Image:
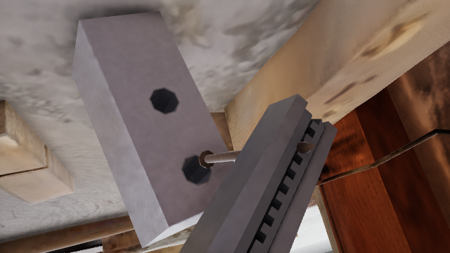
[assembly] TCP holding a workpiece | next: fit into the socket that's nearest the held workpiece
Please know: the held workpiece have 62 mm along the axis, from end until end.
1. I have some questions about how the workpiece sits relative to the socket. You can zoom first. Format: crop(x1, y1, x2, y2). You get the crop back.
crop(110, 90, 250, 230)
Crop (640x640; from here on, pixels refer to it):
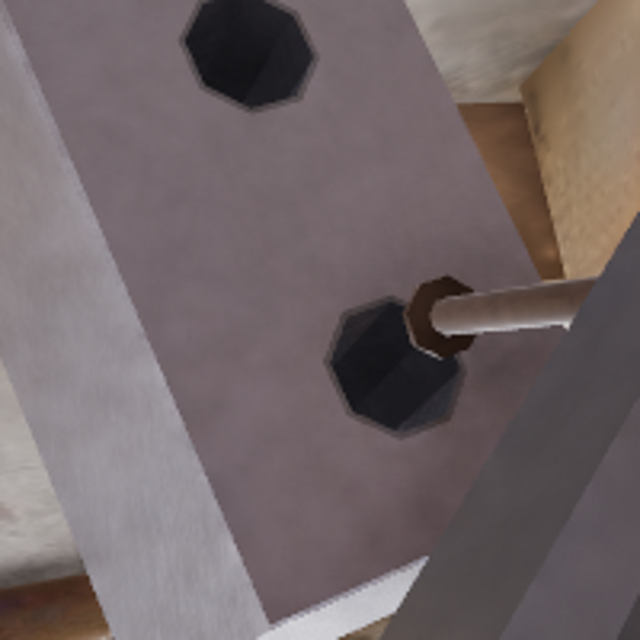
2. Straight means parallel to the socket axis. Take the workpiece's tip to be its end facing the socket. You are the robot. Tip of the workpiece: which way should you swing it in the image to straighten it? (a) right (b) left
a
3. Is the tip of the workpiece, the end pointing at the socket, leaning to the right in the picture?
No
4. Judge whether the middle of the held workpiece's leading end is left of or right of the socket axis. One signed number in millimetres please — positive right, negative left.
-1
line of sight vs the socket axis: 28 deg
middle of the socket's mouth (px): (396, 366)
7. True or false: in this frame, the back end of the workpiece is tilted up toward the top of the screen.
False
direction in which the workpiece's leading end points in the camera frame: [-0.44, 0.12, 0.89]
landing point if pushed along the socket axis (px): (390, 368)
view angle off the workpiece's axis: 23 deg
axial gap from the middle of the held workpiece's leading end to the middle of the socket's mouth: 12 mm
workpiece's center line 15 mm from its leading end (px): (522, 307)
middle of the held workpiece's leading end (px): (440, 317)
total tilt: 18 deg
